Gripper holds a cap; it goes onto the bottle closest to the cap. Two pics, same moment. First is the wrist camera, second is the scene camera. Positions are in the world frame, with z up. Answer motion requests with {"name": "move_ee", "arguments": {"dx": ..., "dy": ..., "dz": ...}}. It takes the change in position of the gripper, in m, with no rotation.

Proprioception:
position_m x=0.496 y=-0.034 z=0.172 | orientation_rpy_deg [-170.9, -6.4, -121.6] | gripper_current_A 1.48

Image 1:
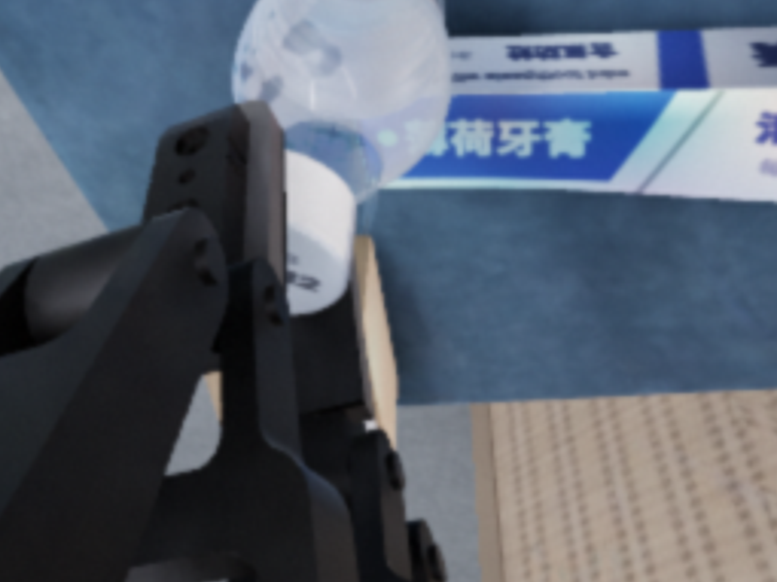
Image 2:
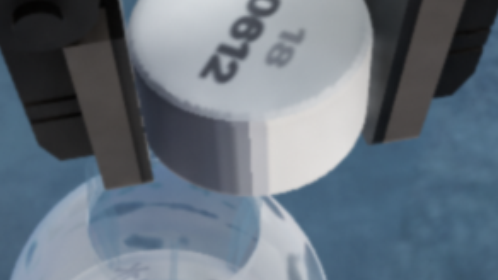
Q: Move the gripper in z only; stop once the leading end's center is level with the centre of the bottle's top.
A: {"name": "move_ee", "arguments": {"dx": 0.000, "dy": 0.000, "dz": -0.007}}

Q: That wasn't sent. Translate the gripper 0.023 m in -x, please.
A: {"name": "move_ee", "arguments": {"dx": -0.023, "dy": 0.000, "dz": 0.000}}
